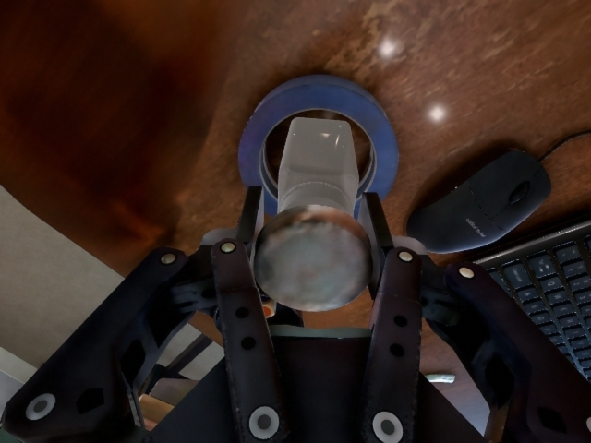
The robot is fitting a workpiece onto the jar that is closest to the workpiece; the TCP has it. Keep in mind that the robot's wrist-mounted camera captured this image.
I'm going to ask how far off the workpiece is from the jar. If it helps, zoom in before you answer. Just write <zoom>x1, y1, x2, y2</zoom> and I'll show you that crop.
<zoom>150, 100, 400, 350</zoom>
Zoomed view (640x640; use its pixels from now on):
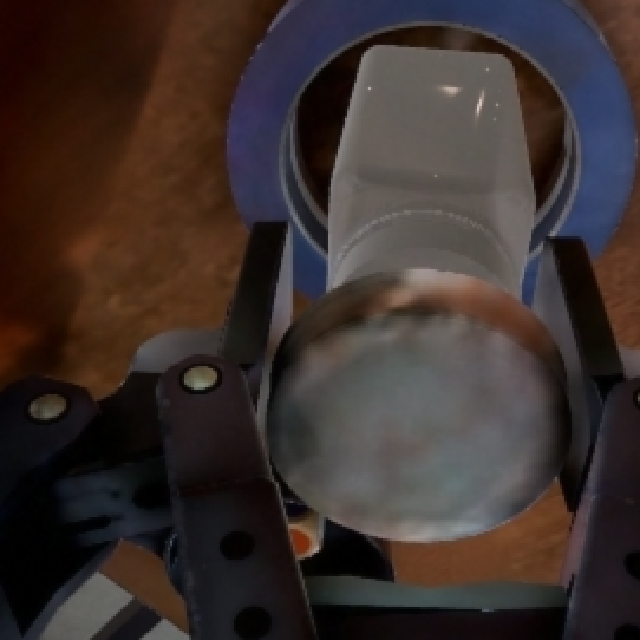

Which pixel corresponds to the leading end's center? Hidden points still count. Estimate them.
(417, 393)

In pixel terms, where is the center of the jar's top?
(422, 330)

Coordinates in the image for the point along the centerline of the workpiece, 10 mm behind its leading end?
(416, 437)

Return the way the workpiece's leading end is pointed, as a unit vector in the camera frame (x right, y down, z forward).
[0.06, -0.56, 0.83]

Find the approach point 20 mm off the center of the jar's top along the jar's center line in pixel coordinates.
(419, 398)

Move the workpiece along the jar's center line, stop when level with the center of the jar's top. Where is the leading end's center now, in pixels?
(422, 280)

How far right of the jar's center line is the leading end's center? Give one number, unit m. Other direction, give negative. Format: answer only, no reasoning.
-0.0004

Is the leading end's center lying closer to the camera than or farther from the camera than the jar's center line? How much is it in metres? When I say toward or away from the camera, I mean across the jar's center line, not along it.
Closer, 0.0113 m
